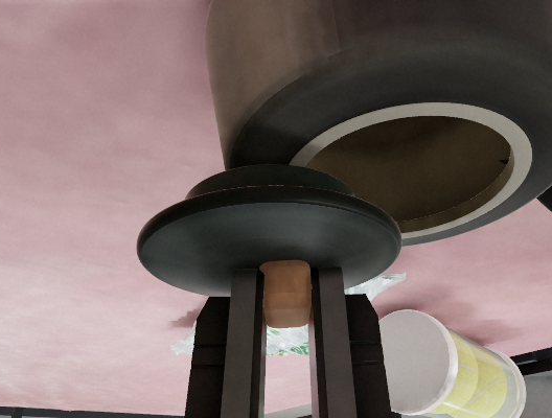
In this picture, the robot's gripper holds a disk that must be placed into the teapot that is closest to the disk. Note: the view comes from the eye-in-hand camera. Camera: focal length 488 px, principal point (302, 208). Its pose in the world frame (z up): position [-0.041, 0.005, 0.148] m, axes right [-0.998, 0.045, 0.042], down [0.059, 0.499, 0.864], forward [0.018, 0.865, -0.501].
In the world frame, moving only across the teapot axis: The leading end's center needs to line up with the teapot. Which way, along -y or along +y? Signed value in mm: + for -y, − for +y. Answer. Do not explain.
3.8
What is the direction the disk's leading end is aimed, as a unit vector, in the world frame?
[0.00, -0.04, -1.00]
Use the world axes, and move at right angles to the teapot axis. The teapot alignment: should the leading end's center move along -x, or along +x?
-x
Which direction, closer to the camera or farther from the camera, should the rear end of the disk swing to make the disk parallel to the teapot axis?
Closer
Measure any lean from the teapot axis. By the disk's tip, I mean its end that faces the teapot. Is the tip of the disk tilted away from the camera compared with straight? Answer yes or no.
no
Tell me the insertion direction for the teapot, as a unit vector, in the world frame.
[0.00, 0.00, -1.00]
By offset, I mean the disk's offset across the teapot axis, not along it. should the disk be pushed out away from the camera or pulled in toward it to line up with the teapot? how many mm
pulled in toward the camera, 1.8 mm
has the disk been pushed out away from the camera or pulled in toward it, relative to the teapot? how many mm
pushed out away from the camera, 1.8 mm
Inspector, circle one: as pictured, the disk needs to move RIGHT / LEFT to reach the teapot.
Right
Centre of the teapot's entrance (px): (402, 186)
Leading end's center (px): (270, 210)
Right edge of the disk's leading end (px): (356, 202)
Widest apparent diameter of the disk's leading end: 173 px
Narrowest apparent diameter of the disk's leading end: 82 px
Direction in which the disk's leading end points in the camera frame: [-0.05, -0.88, 0.47]
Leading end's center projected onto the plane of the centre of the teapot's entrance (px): (270, 202)
